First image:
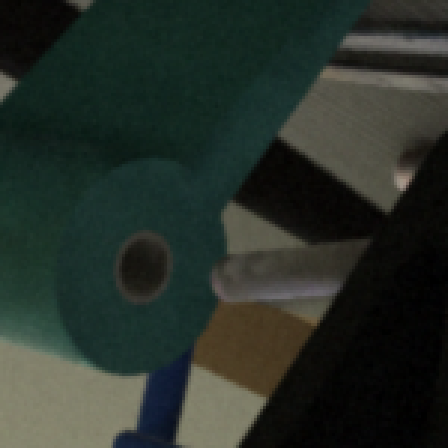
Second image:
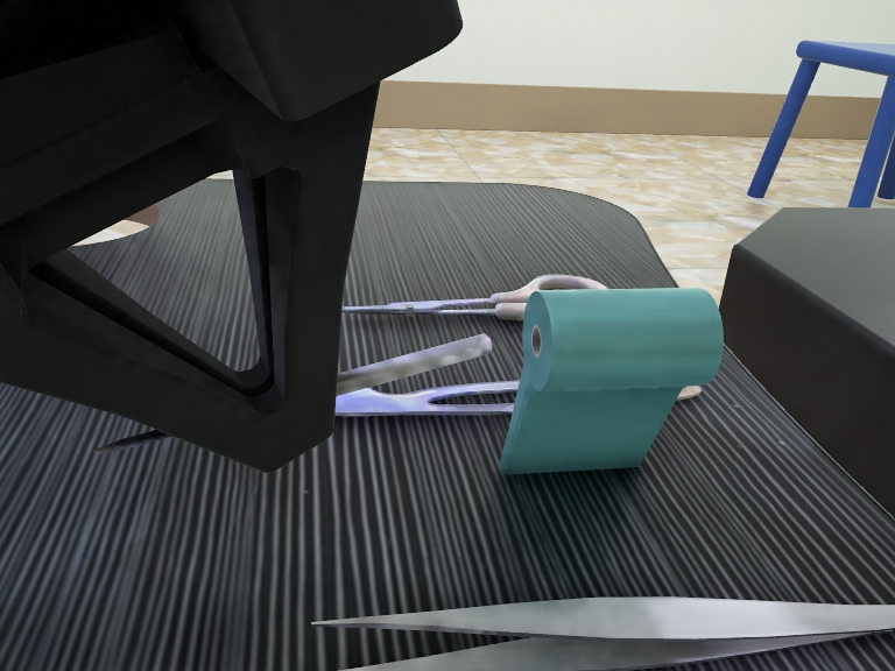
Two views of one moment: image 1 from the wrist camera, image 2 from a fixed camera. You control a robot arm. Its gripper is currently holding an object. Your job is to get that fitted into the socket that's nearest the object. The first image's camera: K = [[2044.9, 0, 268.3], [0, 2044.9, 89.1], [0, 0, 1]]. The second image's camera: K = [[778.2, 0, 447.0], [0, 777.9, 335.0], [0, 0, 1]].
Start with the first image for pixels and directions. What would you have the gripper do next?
Tilt the object's tail end 8 degrees toward the bottom of the picture and 18 degrees away from the viewer, pivoting on its leading end. Shift the object 0.7 mm toward the bottom of the picture and 2.0 mm toward the viewer. Then slide it straight in.
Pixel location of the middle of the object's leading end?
(230, 278)
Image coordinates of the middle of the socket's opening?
(144, 267)
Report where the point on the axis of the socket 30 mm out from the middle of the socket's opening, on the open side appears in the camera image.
(379, 322)
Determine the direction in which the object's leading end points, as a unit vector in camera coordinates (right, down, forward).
[-0.44, 0.13, 0.89]
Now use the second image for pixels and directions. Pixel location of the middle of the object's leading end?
(487, 343)
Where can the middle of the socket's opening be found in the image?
(536, 341)
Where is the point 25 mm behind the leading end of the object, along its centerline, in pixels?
(373, 375)
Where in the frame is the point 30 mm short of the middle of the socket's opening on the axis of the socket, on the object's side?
(385, 345)
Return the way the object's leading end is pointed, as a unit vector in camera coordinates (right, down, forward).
[0.87, -0.23, 0.43]
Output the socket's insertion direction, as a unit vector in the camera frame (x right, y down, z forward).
[0.98, -0.02, 0.18]
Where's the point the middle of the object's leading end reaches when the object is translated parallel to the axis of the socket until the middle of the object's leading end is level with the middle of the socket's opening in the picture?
(533, 341)
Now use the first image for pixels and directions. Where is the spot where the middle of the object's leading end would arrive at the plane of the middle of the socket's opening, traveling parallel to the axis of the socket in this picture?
(162, 263)
